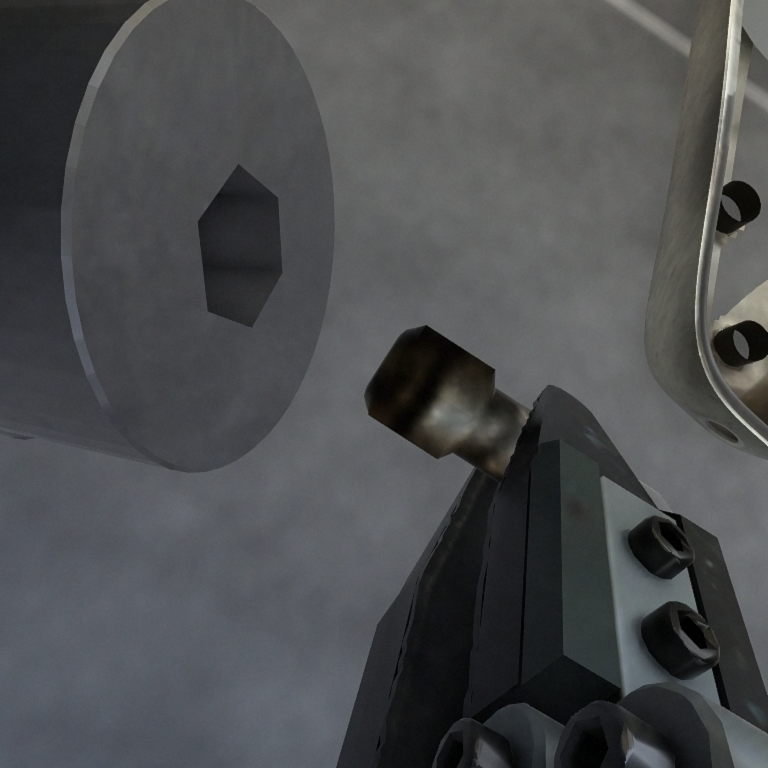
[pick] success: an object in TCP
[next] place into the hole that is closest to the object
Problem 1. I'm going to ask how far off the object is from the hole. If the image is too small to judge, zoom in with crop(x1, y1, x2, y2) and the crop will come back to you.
crop(10, 100, 480, 570)
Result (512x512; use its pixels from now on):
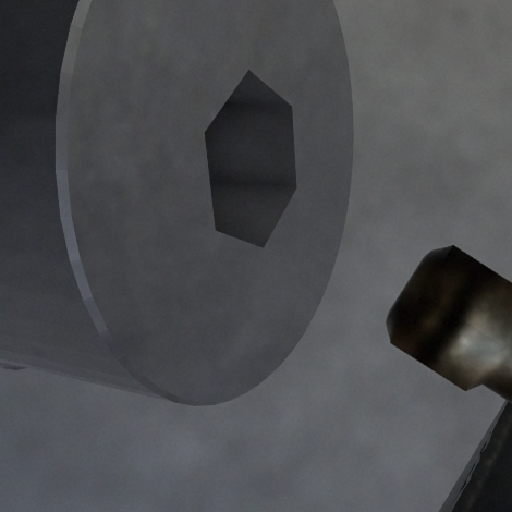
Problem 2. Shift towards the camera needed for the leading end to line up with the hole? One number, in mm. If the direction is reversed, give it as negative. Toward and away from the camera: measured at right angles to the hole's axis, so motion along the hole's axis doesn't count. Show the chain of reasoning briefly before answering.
Leading end at (406, 284), hole at (256, 163)
Gap along the axis ≈ 16.4 mm
Pushed straight in, it lands at (300, 268)
Its miss has a component of 55.0 px further from the camera
Scale that way ≈ 3.63 px/mm
Offset = 55.0 / 3.63 = 15.2 mm
Answer: 15.2
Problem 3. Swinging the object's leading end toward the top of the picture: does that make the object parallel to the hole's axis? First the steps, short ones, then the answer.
Leading end at (406, 284)
10 mm back along its center line: (466, 323)
If it were straight, that would be at (475, 295)
The difference has a component of 31.0 px toward the bottom of the picture
At about 7.23 px/mm, that's 31.0 / 7.23 = 4.3 mm
Its rear end leans asin(4.3 / 10) = 25° that way, so its leading end points toward the top of the picture
Answer: no
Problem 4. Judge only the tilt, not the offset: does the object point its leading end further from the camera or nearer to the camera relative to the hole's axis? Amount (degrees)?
nearer, 16 degrees
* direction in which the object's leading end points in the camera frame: [-0.84, -0.54, -0.03]
